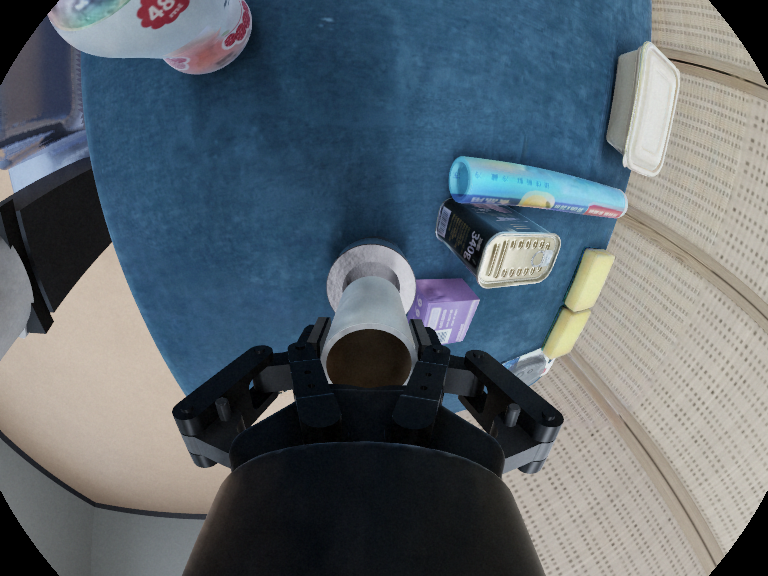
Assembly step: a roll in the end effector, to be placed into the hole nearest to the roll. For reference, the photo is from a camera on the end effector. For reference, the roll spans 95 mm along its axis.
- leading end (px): [370, 304]
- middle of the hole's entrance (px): [371, 289]
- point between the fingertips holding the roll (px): [369, 336]
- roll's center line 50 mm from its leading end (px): [369, 329]
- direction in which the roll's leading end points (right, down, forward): [-0.03, -0.26, 0.97]
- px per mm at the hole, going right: 1.1
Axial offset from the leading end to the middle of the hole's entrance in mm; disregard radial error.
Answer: Hard to tell at this size: roughly 19 to 46 mm. A closer look would help.
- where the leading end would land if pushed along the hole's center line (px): [371, 292]
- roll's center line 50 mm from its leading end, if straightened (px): [369, 331]
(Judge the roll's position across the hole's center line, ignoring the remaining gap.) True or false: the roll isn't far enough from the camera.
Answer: False
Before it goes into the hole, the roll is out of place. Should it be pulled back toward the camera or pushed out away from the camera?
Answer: Pulled back
